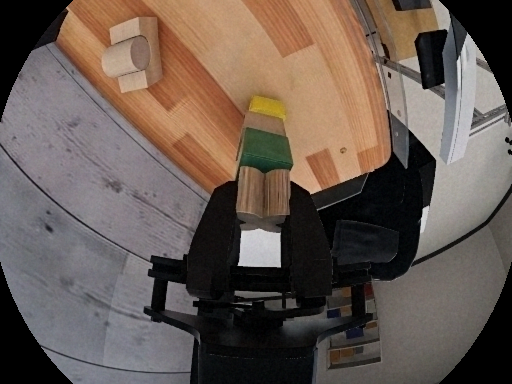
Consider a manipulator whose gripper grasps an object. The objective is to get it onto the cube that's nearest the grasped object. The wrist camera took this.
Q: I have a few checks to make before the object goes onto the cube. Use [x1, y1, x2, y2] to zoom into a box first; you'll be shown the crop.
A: [220, 90, 350, 220]
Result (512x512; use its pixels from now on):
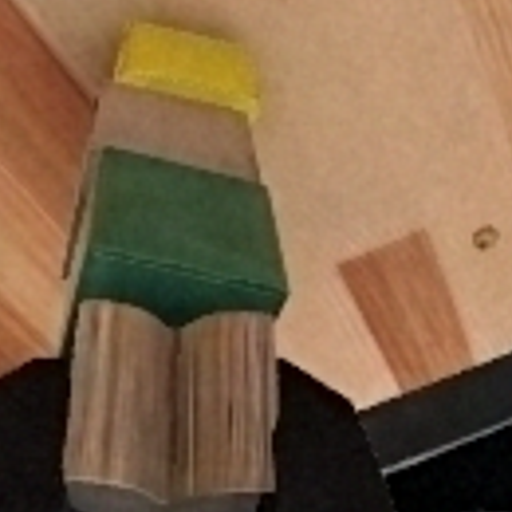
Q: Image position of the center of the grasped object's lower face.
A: (169,358)
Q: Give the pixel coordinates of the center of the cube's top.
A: (164,345)
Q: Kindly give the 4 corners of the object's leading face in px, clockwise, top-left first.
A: (76,295), (275,311), (243,410), (80,398)
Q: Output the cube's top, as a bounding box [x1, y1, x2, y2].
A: [50, 246, 295, 424]
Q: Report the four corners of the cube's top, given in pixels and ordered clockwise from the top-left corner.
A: (86,246), (295,292), (225,424), (50,392)
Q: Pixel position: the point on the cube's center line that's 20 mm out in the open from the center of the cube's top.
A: (164,456)
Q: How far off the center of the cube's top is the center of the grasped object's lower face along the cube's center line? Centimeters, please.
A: 0.58 cm
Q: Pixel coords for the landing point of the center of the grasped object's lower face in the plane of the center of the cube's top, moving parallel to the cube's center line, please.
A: (168,329)
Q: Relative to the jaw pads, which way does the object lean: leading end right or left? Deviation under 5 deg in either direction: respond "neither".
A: neither
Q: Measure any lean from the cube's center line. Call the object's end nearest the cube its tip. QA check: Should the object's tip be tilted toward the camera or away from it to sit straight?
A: The tip should be tilted 10.0° away from the camera.
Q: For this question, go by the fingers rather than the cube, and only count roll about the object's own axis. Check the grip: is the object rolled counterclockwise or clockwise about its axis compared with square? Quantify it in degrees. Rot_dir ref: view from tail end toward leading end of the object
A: Clockwise, 3.5 deg
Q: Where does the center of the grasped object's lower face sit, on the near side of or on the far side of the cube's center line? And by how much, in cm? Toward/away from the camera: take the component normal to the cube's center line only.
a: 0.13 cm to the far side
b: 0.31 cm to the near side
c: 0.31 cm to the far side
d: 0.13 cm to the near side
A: b
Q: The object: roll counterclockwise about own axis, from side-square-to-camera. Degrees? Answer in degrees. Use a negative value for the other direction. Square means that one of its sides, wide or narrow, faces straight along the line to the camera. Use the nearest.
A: -3.2
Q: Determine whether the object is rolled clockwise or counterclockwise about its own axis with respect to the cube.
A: Counterclockwise
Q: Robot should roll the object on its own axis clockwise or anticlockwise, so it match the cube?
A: clockwise
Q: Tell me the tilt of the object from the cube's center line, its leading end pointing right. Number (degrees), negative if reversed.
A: +2.2
